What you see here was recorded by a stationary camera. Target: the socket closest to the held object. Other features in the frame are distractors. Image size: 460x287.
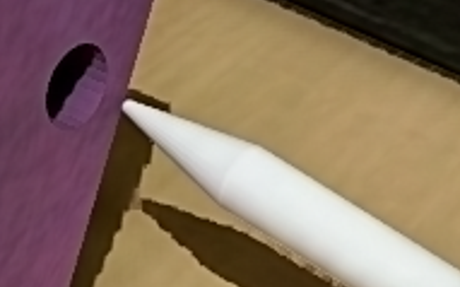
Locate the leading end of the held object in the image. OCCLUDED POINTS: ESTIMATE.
[124, 104]

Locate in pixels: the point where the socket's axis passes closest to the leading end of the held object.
[95, 94]

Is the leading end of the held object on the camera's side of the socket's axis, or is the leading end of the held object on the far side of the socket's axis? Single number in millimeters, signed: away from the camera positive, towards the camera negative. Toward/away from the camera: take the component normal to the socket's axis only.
6.5

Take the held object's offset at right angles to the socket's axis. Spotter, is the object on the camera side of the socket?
No

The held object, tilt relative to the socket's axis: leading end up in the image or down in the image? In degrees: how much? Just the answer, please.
up, 9°

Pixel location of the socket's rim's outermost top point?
[95, 44]

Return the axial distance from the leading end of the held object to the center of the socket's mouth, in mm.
2.3 mm

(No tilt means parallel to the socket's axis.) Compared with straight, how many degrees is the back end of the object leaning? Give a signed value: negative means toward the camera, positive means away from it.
+5°

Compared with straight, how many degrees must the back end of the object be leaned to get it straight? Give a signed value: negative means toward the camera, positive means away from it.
-5°

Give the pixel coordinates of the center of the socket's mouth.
[77, 87]

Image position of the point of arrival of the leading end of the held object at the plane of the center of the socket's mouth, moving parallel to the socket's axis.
[108, 97]

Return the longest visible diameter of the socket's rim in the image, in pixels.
92 px

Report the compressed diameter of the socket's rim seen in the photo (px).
55 px

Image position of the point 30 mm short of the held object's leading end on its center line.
[331, 233]

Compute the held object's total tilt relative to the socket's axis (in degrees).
10°
